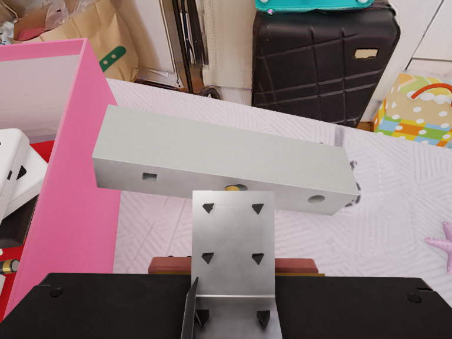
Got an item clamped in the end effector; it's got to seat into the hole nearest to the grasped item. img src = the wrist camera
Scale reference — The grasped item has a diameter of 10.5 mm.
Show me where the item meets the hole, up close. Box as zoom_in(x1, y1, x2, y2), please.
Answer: zoom_in(170, 120, 270, 220)
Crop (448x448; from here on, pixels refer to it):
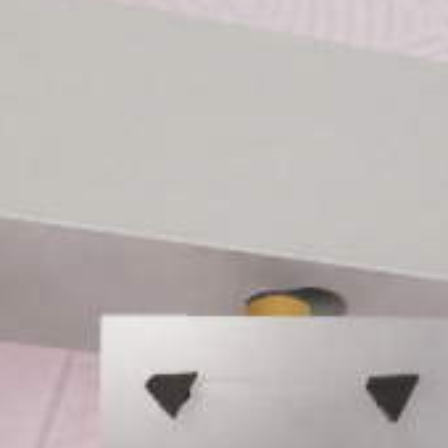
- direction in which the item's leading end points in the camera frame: [0.00, -0.85, 0.53]
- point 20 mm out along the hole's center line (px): [311, 416]
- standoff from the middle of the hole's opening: 5 mm
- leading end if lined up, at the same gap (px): [308, 333]
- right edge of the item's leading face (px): [309, 303]
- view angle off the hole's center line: 59 degrees
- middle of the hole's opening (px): [307, 308]
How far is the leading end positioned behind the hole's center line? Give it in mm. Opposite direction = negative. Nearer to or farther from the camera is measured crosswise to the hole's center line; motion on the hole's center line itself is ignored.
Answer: -10
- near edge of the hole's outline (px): [306, 287]
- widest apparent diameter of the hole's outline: 81 px
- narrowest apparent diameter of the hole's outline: 41 px
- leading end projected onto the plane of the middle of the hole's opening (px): [276, 279]
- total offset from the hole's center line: 11 mm
